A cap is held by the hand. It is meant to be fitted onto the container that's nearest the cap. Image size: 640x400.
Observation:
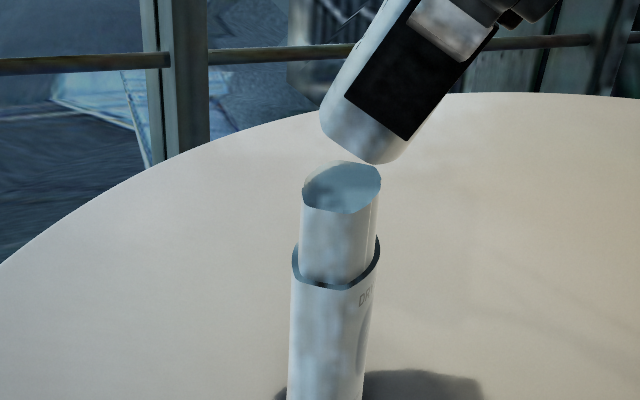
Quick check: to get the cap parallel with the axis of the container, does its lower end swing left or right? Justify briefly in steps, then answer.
Lower end at (363, 126)
10 mm back along its center line: (379, 101)
If it were straight, that would be at (366, 96)
The difference has a component of 14.0 px right
At about 3.22 px/mm, that's 14.0 / 3.22 = 4.3 mm
Its top leans asin(4.3 / 10) = 25° that way, so its lower end points left
Answer: right
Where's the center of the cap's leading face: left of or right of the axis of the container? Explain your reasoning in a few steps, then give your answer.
Lower end at (363, 126), container at (342, 183)
Gap along the axis ≈ 20.9 mm
Pushed straight on, it lands at (357, 184)
Its miss has a component of 14.8 px right
Scale that way ≈ 2.98 px/mm
Offset = 14.8 / 2.98 = 5.0 mm
Answer: right
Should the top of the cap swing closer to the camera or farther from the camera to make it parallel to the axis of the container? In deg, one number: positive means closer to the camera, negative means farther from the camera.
-3
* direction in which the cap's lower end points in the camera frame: [-0.48, 0.72, 0.49]
